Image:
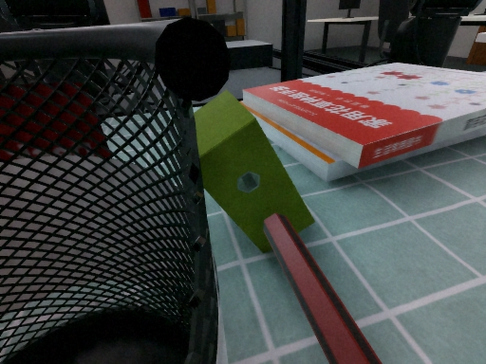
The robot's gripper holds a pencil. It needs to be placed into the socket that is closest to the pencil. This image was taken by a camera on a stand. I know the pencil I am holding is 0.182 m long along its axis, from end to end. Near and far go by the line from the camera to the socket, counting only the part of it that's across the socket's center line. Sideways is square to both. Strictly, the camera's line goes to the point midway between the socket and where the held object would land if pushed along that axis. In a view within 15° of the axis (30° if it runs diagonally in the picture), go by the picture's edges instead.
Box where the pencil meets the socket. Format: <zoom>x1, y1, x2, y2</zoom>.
<zoom>190, 110, 360, 280</zoom>
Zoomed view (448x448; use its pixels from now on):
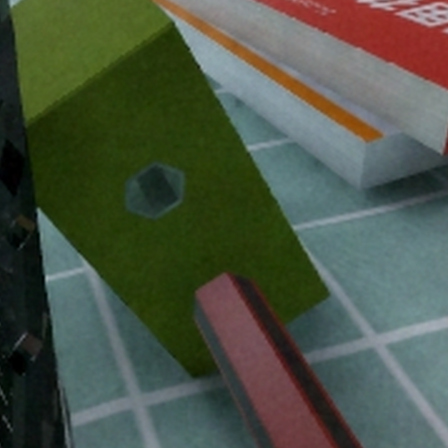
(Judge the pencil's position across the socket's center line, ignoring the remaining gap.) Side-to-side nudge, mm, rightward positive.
-0.7 mm
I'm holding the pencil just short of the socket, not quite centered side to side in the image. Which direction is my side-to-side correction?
Leftward.
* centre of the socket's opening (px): x=155, y=191
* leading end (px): x=223, y=299
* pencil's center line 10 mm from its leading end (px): x=260, y=363
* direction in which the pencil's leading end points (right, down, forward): [-0.27, -0.51, 0.82]
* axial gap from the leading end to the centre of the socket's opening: 26.3 mm
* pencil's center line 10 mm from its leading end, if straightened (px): x=260, y=363
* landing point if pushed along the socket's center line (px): x=155, y=182
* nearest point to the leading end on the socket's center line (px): x=222, y=309
